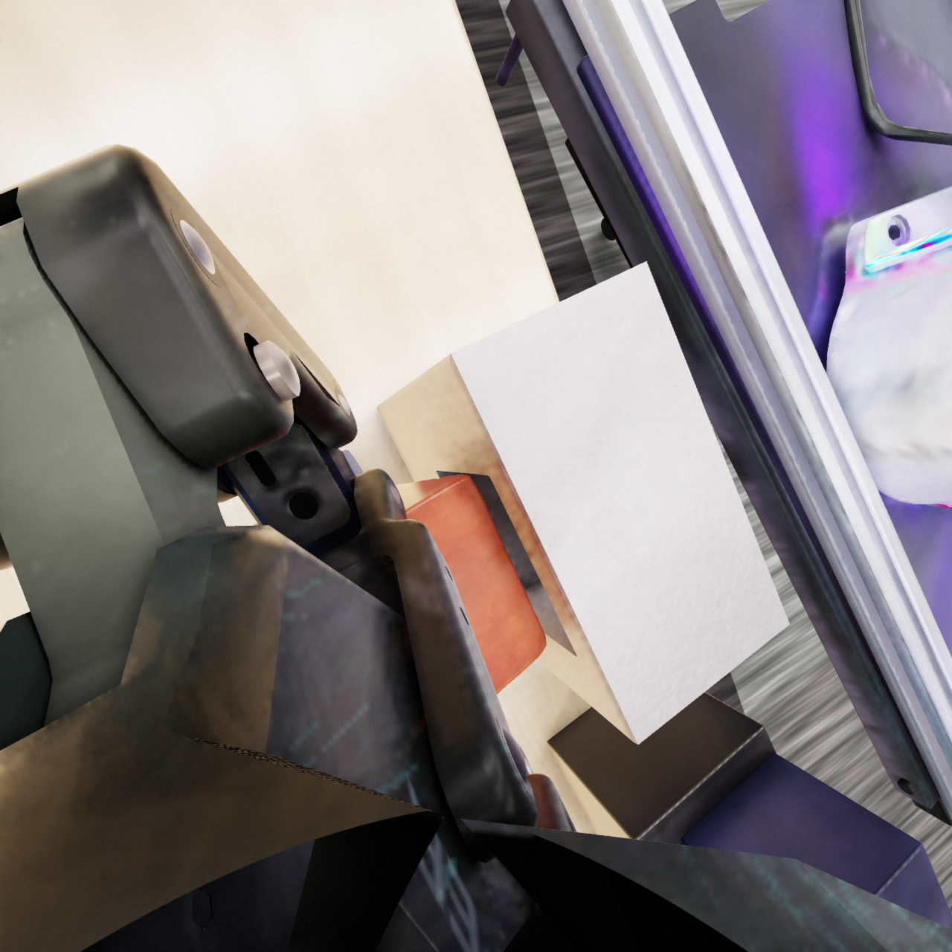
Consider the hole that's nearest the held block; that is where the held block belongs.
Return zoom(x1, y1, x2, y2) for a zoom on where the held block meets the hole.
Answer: zoom(290, 420, 670, 800)
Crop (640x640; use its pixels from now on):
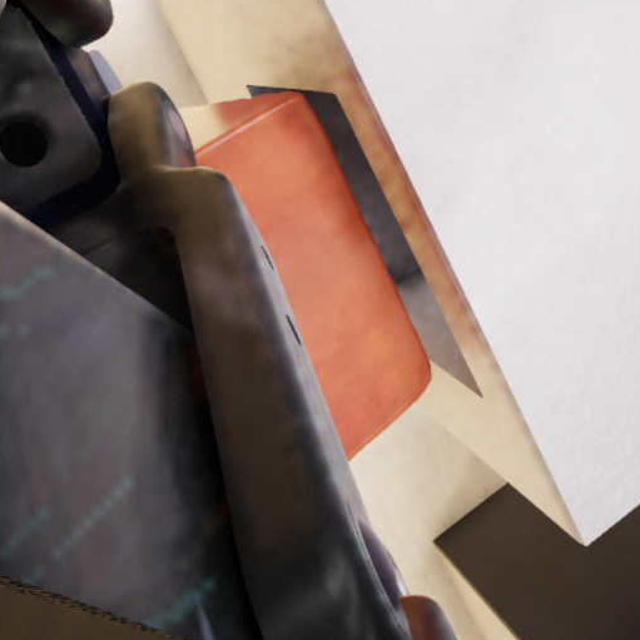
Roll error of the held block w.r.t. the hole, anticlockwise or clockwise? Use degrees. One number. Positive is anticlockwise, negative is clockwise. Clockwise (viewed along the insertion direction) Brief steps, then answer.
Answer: Across its leading end, its midline runs from (228, 98) to (350, 353)
Matched to the hole, that would run from (228, 98) to (350, 354)
So it's rolled about 0°
So: 0
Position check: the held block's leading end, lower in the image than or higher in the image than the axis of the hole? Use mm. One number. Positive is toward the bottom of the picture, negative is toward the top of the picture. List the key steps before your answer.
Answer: Leading end at (291, 229), hole at (349, 221)
Gap along the axis ≈ 9.4 mm
Pushed straight in, it lands at (337, 202)
Its miss has a component of 22.6 px toward the top of the picture
Scale that way ≈ 5.82 px/mm
Offset = 22.6 / 5.82 = 3.9 mm
So: -3.9
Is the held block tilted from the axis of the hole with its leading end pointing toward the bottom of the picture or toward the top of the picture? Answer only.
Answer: up
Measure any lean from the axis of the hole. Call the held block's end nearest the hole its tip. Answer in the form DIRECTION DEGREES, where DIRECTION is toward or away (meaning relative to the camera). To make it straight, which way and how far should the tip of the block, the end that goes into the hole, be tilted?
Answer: toward 15
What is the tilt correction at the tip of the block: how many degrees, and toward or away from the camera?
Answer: 15° toward the camera
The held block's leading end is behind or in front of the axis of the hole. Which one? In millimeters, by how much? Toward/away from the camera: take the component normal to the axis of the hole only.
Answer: behind, 0.4 mm
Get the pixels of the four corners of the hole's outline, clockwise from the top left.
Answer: (245, 84), (335, 92), (484, 399), (358, 309)
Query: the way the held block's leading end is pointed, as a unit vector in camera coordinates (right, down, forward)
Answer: [0.74, -0.43, 0.51]
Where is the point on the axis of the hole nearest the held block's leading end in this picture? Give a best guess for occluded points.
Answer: (303, 249)
